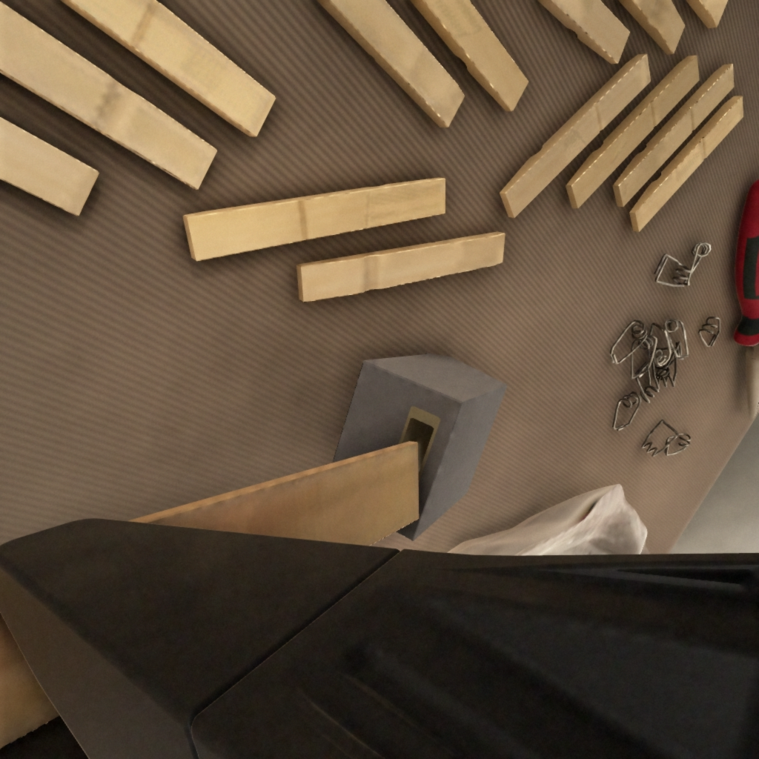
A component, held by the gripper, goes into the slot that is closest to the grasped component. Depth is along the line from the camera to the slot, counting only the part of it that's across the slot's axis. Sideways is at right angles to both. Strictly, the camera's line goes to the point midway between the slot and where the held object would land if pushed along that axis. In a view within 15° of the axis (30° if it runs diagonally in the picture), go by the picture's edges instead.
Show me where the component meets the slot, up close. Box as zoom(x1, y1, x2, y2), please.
zoom(220, 320, 490, 590)
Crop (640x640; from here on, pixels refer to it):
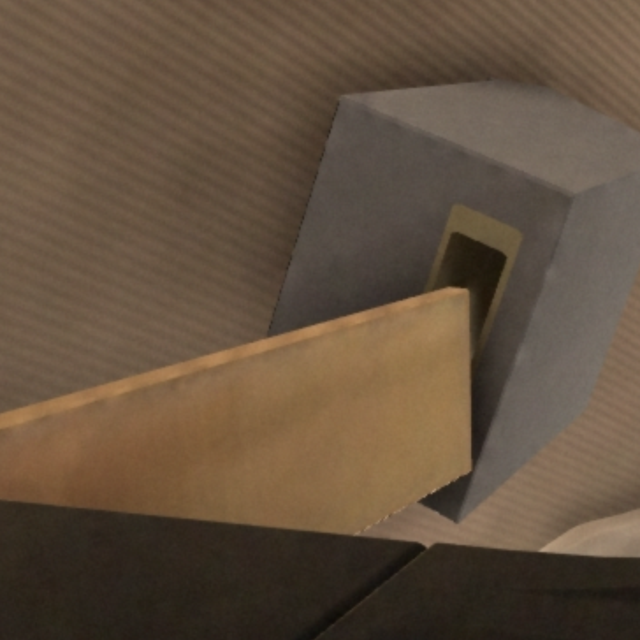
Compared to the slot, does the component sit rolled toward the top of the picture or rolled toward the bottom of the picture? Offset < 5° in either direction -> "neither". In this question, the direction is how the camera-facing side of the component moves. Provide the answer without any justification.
up
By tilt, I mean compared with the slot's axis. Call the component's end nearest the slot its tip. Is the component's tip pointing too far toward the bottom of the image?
Yes
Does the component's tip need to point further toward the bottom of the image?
No
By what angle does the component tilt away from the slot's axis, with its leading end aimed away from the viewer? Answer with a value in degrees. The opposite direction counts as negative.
-4
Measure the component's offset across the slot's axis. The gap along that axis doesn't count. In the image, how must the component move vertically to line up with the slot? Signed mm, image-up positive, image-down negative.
+4.1 mm
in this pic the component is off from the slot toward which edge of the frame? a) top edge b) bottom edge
b
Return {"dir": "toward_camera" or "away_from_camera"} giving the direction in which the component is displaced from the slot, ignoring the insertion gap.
{"dir": "toward_camera"}
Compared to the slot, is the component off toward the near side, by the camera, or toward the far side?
Toward the near side, 0.9 mm.
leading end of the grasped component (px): [459, 379]
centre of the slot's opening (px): [446, 341]
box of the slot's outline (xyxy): [387, 229, 508, 450]
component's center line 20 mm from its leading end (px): [352, 423]
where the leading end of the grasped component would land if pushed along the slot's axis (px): [472, 371]
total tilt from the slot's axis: 6°
